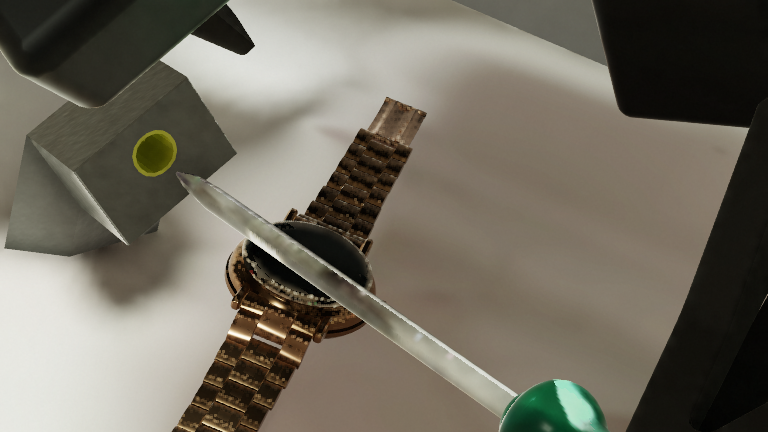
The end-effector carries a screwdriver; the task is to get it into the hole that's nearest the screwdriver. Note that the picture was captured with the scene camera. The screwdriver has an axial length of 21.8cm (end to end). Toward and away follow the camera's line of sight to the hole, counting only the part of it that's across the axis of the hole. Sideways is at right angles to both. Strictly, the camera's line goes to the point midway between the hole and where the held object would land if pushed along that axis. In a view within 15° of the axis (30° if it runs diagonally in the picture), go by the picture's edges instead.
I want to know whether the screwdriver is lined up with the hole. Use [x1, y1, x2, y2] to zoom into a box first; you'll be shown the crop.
[70, 90, 230, 250]
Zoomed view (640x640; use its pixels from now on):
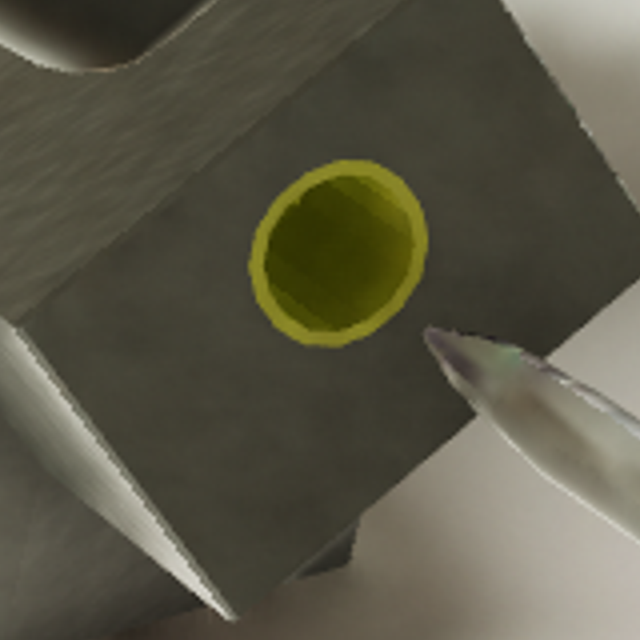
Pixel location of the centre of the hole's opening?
(339, 253)
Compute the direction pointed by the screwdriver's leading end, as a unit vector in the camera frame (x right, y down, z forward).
[-0.60, -0.38, 0.70]
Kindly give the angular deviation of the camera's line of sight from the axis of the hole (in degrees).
32 degrees
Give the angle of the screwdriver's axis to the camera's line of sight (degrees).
39 degrees
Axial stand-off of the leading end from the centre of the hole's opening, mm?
16 mm
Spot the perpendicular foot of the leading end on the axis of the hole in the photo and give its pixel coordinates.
(462, 340)
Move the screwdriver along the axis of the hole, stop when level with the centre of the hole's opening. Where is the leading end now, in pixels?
(305, 246)
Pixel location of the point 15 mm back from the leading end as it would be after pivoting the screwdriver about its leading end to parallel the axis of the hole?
(550, 420)
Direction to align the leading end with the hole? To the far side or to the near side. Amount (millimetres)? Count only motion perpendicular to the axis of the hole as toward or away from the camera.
far side, 2 mm
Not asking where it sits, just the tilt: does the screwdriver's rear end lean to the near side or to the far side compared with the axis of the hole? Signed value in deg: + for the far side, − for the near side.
6
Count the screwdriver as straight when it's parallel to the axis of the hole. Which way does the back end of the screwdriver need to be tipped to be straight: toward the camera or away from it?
The back end needs to be tipped toward the camera.
